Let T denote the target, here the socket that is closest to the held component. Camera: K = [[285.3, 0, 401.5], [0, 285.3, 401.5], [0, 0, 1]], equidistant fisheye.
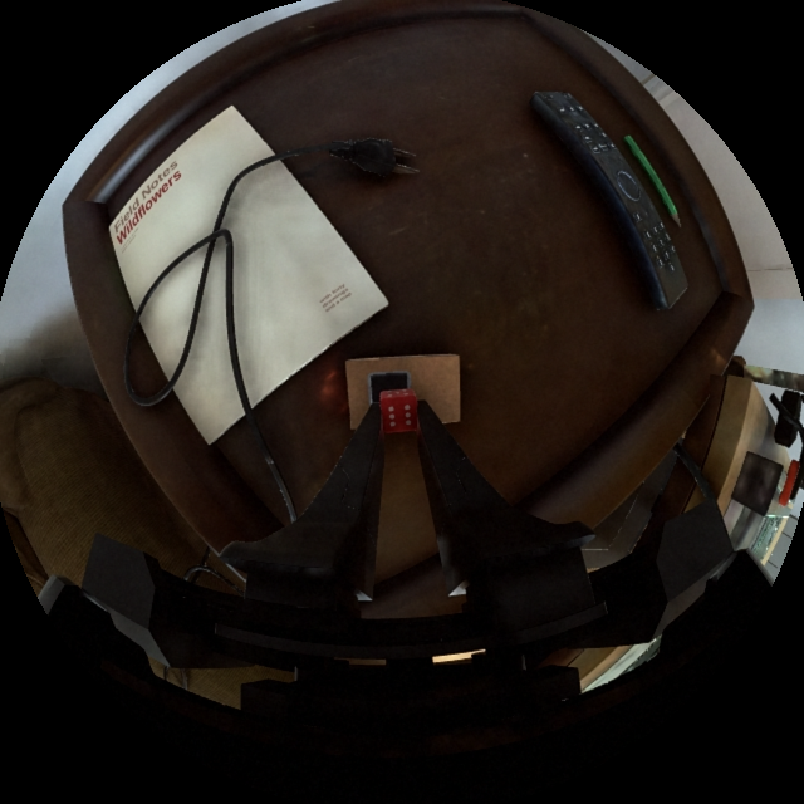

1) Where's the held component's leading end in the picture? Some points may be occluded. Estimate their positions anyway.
[397, 405]
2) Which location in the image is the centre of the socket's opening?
[390, 393]
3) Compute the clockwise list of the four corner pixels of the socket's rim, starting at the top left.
[369, 374], [408, 372], [410, 410], [371, 413]
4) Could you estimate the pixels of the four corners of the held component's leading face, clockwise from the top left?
[379, 390], [413, 387], [415, 419], [383, 422]
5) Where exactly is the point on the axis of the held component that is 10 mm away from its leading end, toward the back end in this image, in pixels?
[399, 412]
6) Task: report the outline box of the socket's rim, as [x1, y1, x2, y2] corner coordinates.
[369, 372, 410, 413]
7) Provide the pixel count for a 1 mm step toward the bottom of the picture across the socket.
2.3
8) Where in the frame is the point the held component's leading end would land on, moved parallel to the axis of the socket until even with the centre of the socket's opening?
[397, 404]
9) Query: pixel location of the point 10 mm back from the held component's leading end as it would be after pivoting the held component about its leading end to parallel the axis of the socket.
[399, 410]
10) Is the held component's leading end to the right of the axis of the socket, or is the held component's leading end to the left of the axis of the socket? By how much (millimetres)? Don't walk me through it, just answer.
3 mm right
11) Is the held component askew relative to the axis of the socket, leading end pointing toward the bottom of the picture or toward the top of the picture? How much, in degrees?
5° up
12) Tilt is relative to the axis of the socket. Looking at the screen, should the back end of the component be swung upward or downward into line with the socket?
upward
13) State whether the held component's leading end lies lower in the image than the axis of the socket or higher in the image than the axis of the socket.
lower
